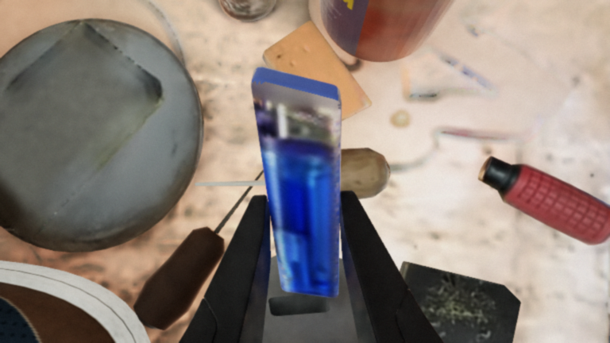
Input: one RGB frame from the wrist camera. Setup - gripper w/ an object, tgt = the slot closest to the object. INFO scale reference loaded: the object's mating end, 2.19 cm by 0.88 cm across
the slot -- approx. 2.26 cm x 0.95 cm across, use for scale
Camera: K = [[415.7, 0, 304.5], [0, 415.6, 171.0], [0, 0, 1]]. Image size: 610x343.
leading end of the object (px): (309, 286)
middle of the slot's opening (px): (298, 304)
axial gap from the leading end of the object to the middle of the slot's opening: 9 mm
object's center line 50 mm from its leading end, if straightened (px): (299, 161)
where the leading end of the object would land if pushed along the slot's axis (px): (311, 304)
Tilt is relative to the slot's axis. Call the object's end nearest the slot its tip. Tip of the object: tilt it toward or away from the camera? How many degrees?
Toward, 12°
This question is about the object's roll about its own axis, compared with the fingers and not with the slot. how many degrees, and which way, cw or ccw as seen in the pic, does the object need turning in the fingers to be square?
12° ccw
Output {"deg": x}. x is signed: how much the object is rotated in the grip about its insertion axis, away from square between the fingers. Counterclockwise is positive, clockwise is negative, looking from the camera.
{"deg": -12}
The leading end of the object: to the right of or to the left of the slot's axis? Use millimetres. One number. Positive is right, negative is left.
5
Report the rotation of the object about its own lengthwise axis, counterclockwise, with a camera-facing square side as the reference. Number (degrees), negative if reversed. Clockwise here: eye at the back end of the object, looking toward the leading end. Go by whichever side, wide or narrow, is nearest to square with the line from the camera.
-14
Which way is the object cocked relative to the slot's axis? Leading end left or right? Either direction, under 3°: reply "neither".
neither
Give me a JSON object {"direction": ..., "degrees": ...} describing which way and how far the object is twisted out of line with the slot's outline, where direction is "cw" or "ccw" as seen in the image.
{"direction": "cw", "degrees": 14}
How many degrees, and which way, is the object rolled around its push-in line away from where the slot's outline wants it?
14° clockwise.
